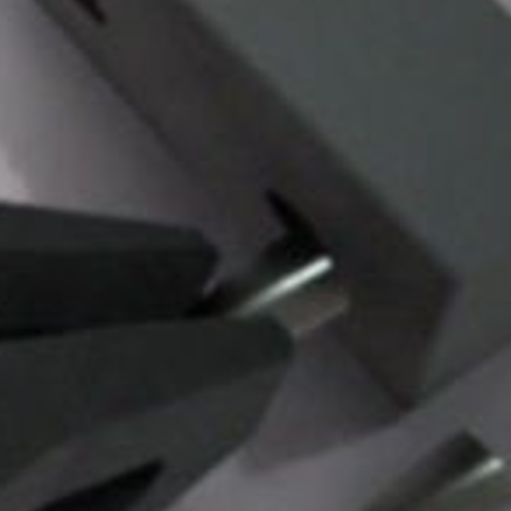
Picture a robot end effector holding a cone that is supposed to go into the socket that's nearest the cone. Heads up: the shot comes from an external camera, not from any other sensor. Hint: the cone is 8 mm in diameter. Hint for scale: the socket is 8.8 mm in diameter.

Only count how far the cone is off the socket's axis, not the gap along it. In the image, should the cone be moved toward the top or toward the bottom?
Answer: Top
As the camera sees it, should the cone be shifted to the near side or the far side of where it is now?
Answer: the far side
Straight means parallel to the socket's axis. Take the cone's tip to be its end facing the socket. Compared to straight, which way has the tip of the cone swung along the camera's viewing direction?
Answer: Away from the camera
